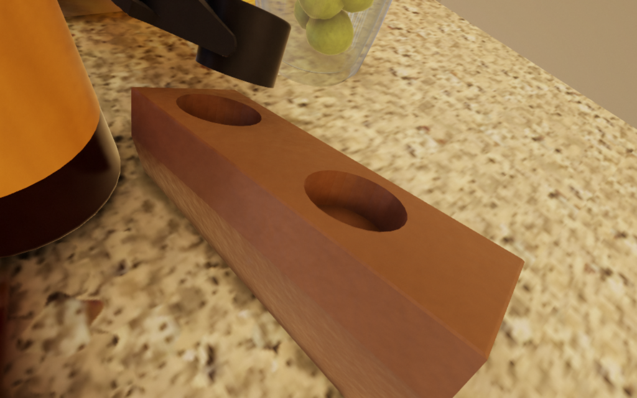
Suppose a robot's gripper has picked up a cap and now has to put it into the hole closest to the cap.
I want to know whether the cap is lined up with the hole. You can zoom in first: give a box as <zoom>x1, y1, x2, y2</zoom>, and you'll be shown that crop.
<zoom>140, 0, 310, 170</zoom>
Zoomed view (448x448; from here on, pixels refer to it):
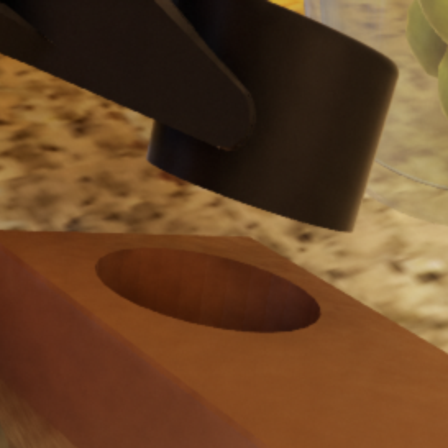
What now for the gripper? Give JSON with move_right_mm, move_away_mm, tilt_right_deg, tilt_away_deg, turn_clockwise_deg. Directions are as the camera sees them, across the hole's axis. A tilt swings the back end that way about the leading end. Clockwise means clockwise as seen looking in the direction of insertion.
{"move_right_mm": -4.0, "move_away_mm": -3.5, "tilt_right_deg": -5, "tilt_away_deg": -7, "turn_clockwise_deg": 0}
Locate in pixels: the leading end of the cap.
(254,195)
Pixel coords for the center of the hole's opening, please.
(213,287)
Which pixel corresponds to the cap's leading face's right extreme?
(353,229)
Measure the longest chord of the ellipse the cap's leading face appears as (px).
219 px
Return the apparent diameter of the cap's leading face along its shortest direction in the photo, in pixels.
20 px
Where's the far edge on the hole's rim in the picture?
(218,256)
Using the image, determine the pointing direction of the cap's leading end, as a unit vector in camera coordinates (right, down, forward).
[-0.34, 0.87, 0.35]
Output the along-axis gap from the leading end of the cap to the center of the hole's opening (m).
0.0141 m
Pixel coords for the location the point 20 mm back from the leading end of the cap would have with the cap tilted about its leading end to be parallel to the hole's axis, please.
(276,48)
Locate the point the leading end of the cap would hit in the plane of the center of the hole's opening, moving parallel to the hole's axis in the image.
(240,286)
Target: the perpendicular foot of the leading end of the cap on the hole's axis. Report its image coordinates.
(226,193)
